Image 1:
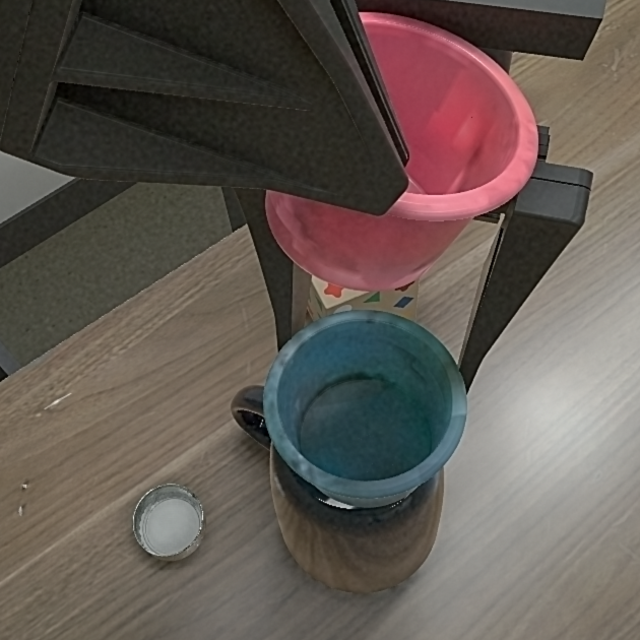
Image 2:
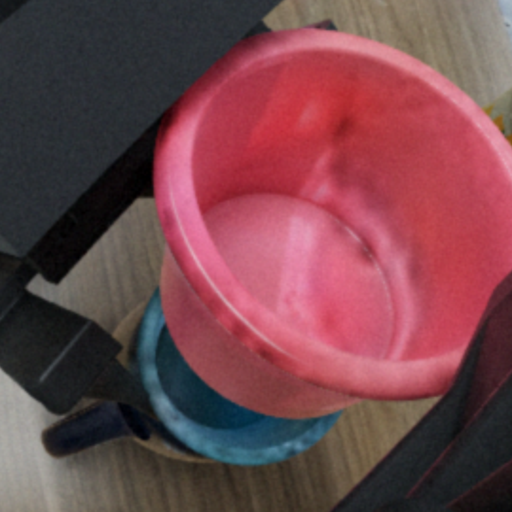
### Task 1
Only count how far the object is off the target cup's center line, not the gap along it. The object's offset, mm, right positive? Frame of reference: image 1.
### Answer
-1.6 mm
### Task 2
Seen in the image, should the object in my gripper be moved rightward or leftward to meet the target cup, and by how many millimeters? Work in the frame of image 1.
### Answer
Rightward, 1.6 mm
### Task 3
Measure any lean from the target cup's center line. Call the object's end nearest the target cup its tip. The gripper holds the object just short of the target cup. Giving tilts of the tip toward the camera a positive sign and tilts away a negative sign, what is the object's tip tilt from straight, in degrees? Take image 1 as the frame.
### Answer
+4°
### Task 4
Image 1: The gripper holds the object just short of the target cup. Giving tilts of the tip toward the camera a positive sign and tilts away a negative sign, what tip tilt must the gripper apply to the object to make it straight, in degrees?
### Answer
-4°
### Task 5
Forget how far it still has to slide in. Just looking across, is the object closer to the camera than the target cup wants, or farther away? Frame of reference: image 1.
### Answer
farther away
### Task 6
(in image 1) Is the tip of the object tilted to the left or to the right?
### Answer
The tip is tilted to the left.
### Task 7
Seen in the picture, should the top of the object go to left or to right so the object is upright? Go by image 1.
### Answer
left
